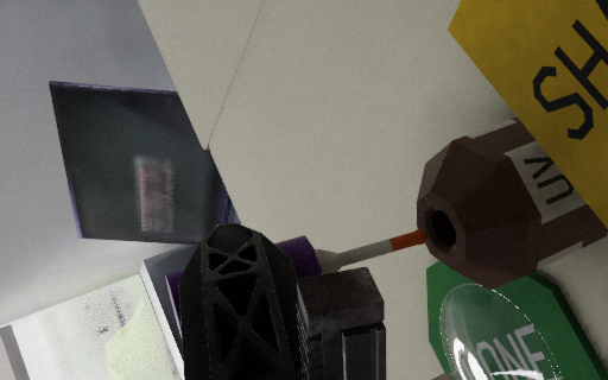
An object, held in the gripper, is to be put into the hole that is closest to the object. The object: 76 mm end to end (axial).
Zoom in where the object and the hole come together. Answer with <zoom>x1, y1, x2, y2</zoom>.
<zoom>330, 190, 480, 340</zoom>
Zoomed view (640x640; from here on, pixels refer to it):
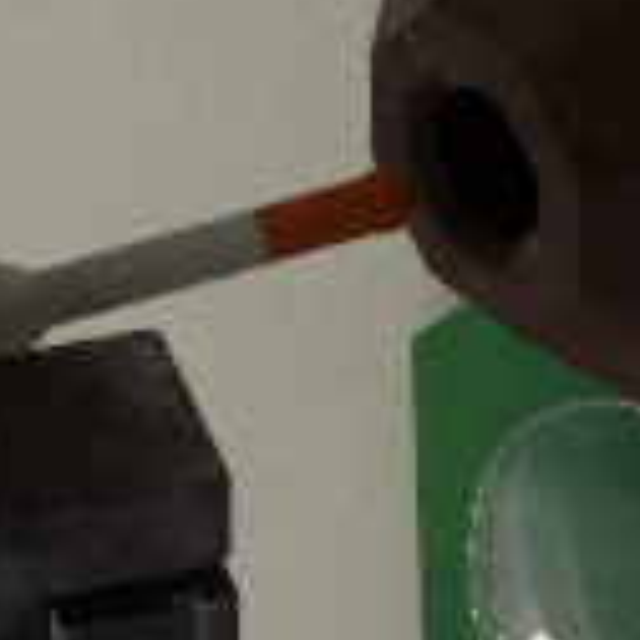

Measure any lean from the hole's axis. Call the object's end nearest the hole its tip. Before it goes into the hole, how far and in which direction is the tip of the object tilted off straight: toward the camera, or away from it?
7.7° toward the camera

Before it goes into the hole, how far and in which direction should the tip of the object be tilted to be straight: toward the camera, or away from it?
7.7° away from the camera

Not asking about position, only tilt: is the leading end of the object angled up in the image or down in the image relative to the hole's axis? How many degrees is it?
6.4° down

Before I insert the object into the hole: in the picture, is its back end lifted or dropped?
Lifted

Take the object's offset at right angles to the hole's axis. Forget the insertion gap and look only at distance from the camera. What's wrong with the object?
Too far from the camera.

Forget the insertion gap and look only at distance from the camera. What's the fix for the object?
Move it toward the camera.
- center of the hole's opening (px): (470, 171)
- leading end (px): (410, 193)
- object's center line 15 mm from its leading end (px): (213, 250)
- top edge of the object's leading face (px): (401, 163)
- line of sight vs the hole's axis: 57.8°
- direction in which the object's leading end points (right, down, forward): [0.94, -0.24, 0.25]
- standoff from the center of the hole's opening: 2.8 mm
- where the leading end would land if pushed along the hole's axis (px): (442, 179)
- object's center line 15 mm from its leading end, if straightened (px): (233, 268)
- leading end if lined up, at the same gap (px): (438, 184)
